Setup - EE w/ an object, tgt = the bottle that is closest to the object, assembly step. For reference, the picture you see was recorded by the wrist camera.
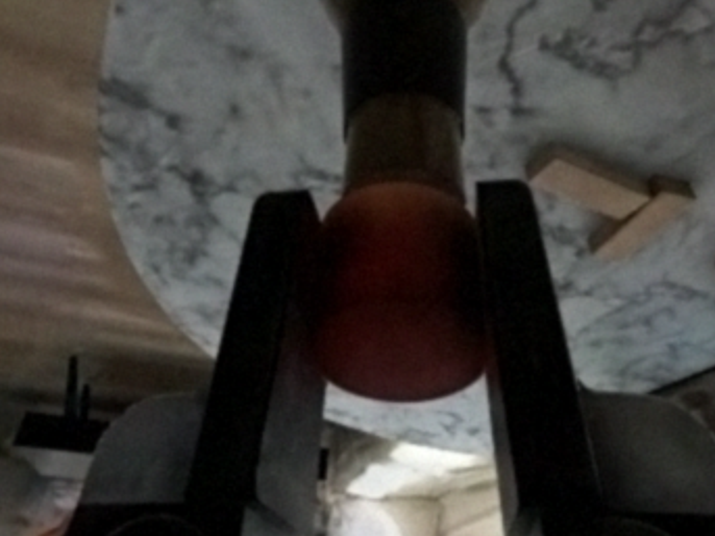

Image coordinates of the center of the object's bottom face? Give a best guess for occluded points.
[398, 244]
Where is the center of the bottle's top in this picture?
[403, 209]
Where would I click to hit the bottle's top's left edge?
[339, 209]
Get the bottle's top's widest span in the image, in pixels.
126 px
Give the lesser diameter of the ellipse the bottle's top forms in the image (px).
78 px
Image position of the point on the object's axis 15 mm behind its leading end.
[394, 326]
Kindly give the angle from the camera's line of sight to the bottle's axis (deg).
52°
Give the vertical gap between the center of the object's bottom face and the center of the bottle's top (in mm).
9.1 mm
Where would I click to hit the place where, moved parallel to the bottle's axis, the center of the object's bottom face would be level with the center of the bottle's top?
[399, 198]
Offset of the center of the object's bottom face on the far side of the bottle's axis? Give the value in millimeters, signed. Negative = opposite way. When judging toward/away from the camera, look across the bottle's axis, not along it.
-3.1
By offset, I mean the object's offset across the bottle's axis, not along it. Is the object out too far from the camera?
No
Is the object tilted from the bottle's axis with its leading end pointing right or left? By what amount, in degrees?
Right, 1°
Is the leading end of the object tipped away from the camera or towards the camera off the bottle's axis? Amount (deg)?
Away, 9°
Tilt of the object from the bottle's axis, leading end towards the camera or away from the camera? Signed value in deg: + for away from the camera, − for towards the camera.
9
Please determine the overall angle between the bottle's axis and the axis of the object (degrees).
9°
